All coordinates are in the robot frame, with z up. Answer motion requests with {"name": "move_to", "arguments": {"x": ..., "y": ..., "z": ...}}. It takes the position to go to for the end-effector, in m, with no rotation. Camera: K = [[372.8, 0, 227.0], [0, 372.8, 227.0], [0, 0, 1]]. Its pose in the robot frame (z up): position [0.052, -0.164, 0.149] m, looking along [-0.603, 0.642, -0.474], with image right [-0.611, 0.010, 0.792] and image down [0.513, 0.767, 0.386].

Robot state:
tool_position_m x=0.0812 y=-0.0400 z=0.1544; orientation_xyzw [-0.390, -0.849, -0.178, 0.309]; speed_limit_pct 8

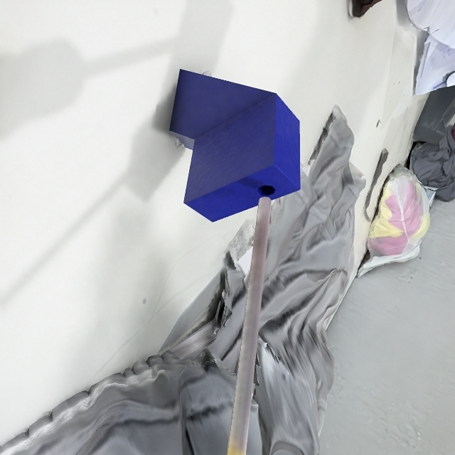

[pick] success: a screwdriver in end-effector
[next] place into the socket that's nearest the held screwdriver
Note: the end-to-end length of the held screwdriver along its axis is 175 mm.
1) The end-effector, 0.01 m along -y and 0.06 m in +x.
{"name": "move_to", "arguments": {"x": 0.1412, "y": -0.0500, "z": 0.1544}}
